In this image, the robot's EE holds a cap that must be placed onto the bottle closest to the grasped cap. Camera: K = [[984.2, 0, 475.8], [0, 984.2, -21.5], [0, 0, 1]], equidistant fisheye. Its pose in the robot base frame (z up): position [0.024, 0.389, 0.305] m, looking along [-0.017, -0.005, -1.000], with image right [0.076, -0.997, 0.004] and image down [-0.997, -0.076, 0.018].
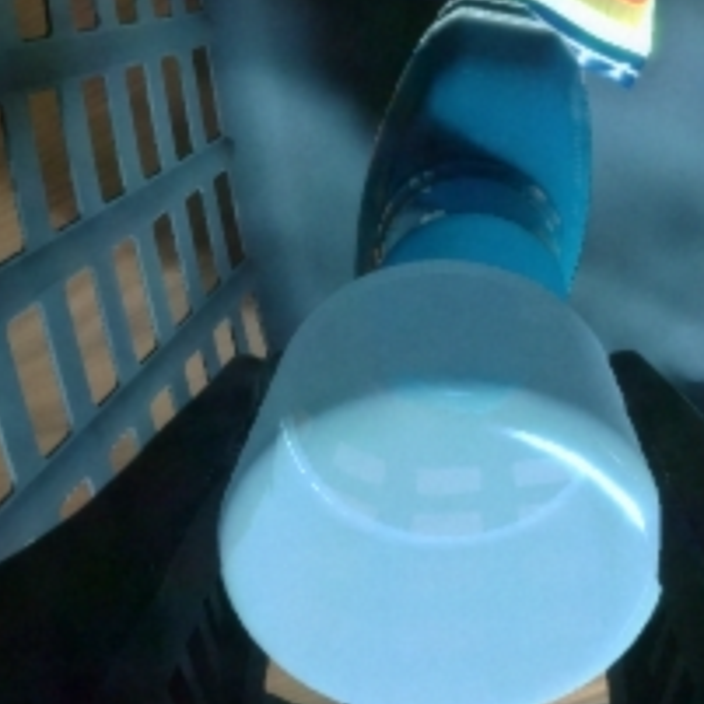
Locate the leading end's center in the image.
(445, 414)
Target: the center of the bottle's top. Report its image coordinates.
(470, 308)
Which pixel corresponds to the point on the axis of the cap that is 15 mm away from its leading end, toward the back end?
(443, 496)
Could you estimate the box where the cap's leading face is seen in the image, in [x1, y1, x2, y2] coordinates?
[275, 257, 615, 548]
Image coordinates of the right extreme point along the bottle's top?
(568, 310)
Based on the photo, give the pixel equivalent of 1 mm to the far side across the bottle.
7.1
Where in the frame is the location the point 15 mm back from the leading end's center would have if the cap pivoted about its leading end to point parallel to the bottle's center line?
(440, 491)
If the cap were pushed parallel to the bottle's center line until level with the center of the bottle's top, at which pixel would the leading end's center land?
(452, 295)
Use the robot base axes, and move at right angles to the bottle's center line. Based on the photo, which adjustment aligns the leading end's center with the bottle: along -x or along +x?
-x
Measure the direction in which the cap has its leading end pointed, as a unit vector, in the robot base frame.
[0.03, 0.02, -1.00]
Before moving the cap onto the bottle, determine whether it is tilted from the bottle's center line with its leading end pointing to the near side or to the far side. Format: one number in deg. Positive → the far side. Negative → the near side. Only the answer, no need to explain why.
-1.9
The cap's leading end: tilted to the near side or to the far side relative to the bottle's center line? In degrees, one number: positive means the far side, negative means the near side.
-1.9
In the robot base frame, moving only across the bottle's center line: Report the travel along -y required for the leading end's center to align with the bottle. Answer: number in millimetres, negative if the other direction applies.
2.5
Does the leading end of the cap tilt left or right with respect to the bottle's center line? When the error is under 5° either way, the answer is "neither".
neither
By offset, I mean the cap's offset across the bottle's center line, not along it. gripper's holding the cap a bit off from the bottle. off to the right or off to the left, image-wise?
to the left
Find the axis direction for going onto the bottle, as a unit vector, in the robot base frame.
[0.00, 0.00, -1.00]
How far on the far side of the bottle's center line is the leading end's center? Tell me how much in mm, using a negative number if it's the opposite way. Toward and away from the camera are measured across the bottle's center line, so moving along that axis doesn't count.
-1.8
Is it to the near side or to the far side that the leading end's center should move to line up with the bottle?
far side
